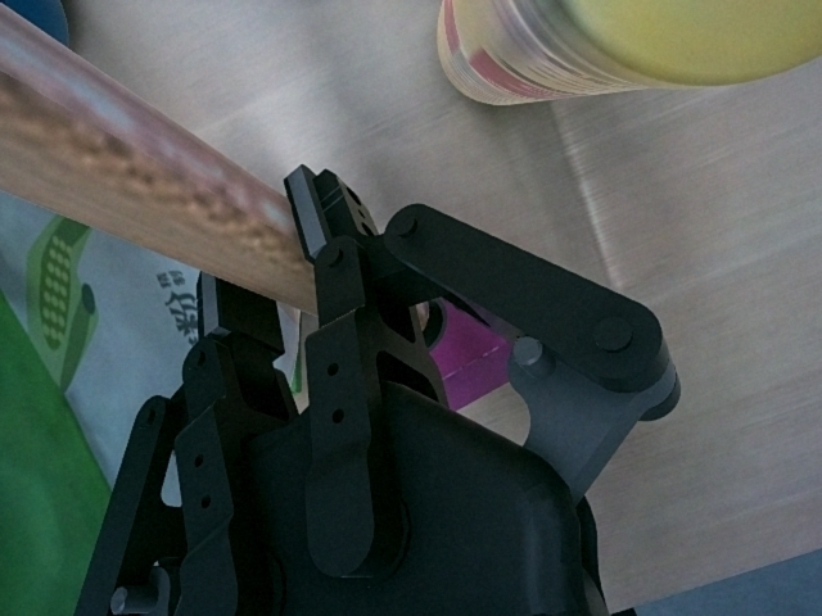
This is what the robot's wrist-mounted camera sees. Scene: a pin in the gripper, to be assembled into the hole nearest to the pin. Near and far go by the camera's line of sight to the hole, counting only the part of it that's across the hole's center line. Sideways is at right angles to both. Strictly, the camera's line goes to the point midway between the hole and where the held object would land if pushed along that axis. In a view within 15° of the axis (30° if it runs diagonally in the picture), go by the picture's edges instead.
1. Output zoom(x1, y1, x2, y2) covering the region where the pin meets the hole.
zoom(210, 130, 500, 420)
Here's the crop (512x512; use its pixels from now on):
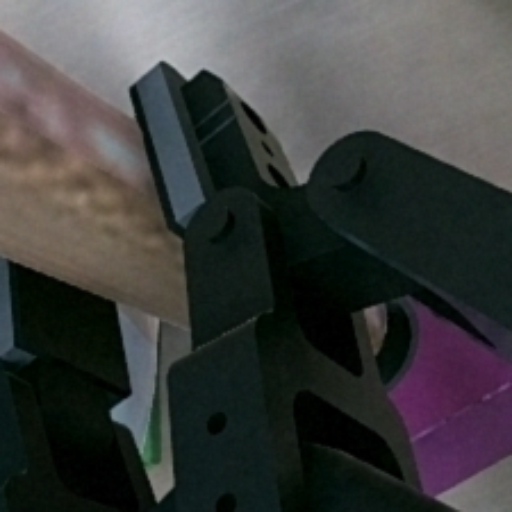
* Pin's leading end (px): [336, 327]
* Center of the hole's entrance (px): [356, 345]
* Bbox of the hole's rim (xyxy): [305, 292, 411, 400]
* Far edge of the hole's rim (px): [323, 315]
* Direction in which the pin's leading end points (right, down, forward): [0.45, 0.26, 0.86]
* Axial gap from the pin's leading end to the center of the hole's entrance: 9.8 mm
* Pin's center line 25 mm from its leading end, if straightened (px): [280, 277]
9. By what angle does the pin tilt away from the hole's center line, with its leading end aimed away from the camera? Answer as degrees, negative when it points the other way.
8.7
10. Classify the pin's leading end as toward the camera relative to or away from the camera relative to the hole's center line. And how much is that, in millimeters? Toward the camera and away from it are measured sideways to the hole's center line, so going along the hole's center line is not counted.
Away, 0.5 mm
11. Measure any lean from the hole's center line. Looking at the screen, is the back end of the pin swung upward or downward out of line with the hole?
downward
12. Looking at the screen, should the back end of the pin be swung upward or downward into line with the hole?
upward
